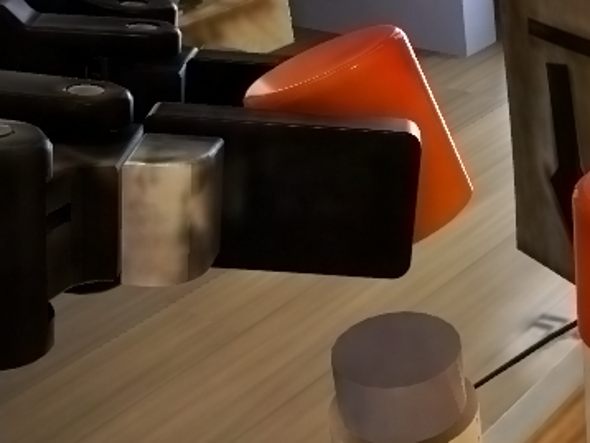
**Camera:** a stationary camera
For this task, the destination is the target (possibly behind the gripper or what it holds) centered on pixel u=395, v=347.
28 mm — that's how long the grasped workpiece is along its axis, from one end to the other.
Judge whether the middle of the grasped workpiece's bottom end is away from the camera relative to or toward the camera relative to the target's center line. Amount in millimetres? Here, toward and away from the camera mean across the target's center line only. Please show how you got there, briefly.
Lower end at [394, 221], target at [395, 347]
Gap along the axis ≈ 23.5 mm
Pushed straight on, it lands at [409, 349]
Its miss has a component of 3.9 px toward the camera
Scale that way ≈ 3.51 px/mm
Offset = 3.9 / 3.51 = 1.1 mm
=> Toward, 1.1 mm

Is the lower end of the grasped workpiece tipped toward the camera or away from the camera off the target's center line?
Toward

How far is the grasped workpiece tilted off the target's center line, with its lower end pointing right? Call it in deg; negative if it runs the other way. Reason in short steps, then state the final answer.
Lower end at [394, 221]
20 mm back along its center line: [341, 106]
If it were straight, that would be at [380, 101]
The difference has a component of 39.4 px left
At about 6.75 px/mm, that's 39.4 / 6.75 = 5.8 mm
Its back end leans asin(5.8 / 20) = 17° that way, so its lower end points right
=> 17

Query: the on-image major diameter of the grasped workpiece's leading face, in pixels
172 px

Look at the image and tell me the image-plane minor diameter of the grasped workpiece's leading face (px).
60 px

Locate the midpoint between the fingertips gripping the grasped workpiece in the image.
[413, 160]

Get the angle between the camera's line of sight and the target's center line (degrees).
56°

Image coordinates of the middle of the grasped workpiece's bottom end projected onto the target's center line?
[380, 219]
